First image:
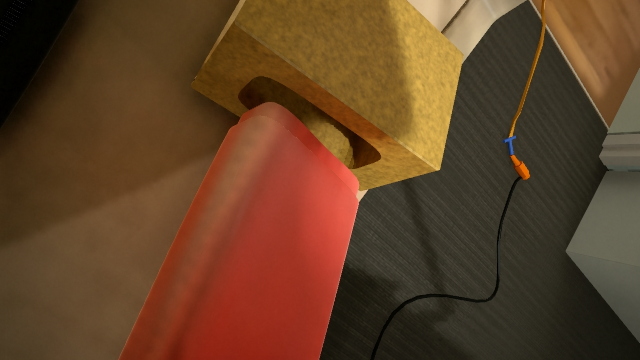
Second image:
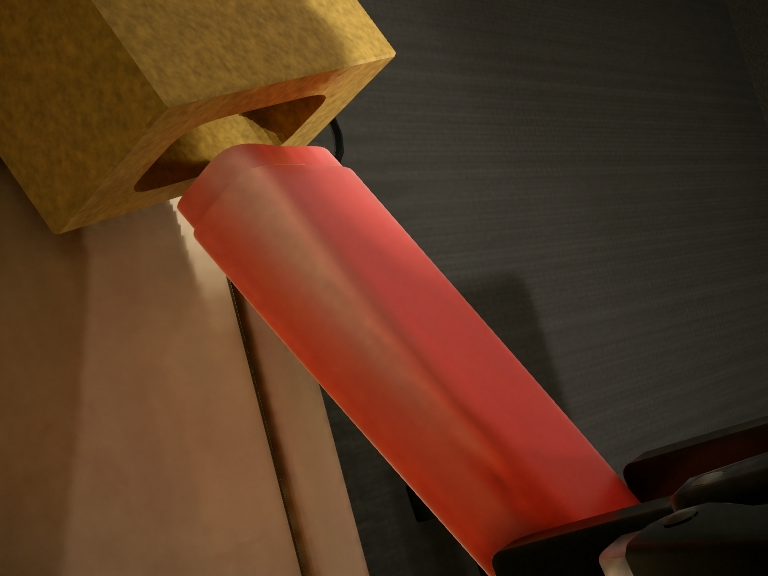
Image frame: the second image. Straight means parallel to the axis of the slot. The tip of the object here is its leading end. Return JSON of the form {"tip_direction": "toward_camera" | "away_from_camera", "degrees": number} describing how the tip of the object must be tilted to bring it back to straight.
{"tip_direction": "toward_camera", "degrees": 7}
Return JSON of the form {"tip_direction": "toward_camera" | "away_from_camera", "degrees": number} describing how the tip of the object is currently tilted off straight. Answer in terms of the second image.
{"tip_direction": "away_from_camera", "degrees": 7}
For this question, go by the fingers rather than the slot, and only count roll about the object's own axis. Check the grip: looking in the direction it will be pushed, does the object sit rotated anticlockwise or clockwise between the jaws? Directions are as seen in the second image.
It sits rotated clockwise between the jaws.
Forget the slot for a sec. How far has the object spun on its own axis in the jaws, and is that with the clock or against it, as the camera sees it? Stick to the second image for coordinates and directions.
18 degrees with the clock
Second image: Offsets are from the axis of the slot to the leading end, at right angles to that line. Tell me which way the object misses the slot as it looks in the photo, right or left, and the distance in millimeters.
Left, 0.7 millimeters
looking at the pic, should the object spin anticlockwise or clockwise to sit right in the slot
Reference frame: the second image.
anticlockwise
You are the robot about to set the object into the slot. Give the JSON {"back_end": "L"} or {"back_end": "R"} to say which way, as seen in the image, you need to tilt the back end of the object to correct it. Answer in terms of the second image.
{"back_end": "L"}
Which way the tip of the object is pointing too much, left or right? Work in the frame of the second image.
It points too much to the left.
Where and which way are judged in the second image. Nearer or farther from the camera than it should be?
farther
